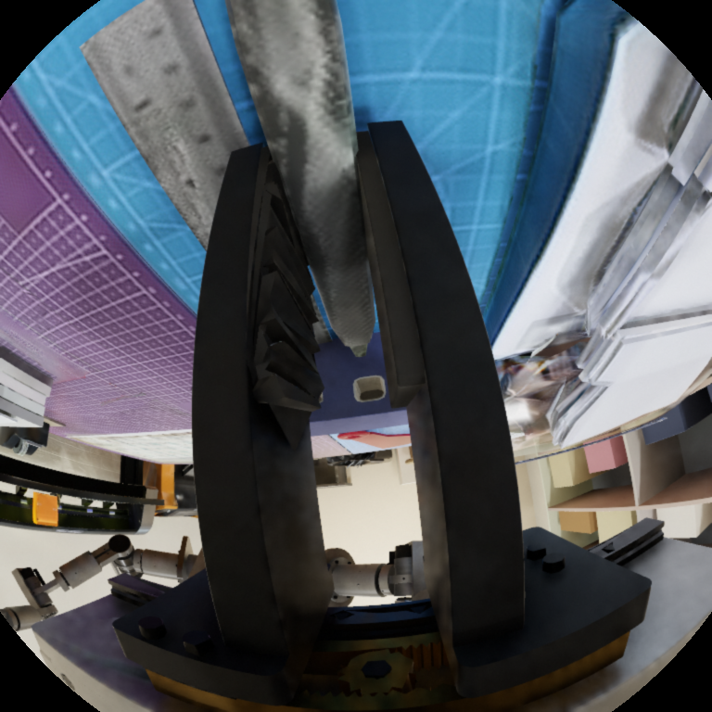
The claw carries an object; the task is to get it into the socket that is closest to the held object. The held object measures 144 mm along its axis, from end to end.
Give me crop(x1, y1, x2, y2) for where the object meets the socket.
crop(290, 280, 440, 430)
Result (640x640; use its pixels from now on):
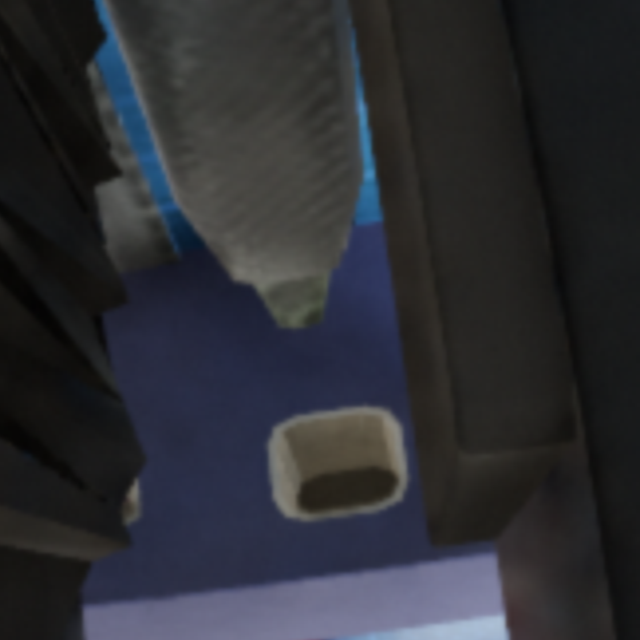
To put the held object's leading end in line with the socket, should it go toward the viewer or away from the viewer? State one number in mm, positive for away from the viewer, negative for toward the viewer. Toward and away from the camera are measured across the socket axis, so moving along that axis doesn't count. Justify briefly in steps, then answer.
Leading end at (301, 323), socket at (337, 462)
Gap along the axis ≈ 16.7 mm
Pushed straight in, it lands at (319, 390)
Its miss has a component of 74.2 px away from the viewer
Scale that way ≈ 9.0 px/mm
Offset = 74.2 / 9.0 = 8.2 mm
Answer: -8.2
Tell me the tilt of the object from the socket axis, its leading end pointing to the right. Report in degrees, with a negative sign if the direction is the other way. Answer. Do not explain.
-1
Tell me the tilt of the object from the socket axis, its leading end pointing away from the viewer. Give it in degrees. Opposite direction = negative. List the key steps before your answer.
If it were straight, the object would be seen about 26° from end-on
It's seen about 25° from end-on
Its back end leans 26 - 25 = 1° toward the viewer, so its leading end points away from the viewer
Answer: 1
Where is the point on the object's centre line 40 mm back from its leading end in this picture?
(245, 76)
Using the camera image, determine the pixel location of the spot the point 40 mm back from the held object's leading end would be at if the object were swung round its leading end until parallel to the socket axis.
(228, 70)
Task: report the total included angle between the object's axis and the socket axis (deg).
2 degrees
